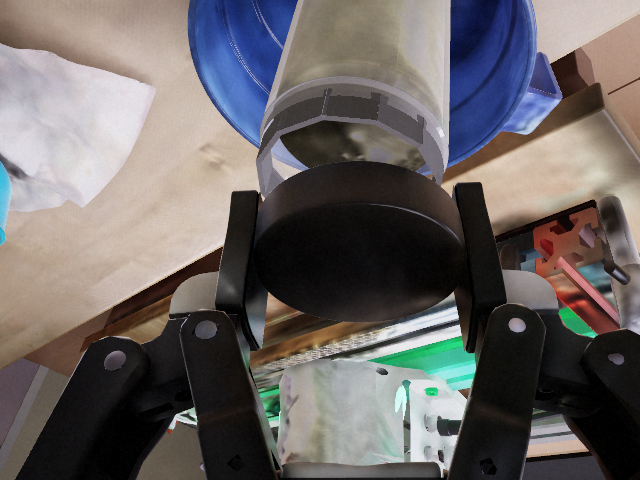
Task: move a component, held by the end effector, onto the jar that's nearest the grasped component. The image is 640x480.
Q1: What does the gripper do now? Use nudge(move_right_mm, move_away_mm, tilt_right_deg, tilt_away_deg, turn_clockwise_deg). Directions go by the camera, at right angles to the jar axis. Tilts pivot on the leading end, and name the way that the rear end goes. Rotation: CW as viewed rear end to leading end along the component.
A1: nudge(-4.5, -11.4, -7, 3, 0)
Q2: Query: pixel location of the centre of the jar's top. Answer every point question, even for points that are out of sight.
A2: [346, 186]
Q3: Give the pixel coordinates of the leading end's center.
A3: [358, 230]
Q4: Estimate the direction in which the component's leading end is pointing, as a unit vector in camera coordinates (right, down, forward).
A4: [0.02, -0.78, 0.62]
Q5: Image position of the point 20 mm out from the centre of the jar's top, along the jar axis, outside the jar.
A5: [336, 252]
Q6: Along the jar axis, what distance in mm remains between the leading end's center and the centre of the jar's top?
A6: 4.2 mm
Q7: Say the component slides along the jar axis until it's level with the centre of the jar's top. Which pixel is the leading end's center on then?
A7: [359, 217]
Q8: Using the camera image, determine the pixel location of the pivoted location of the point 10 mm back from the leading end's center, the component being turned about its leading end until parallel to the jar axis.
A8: [353, 262]
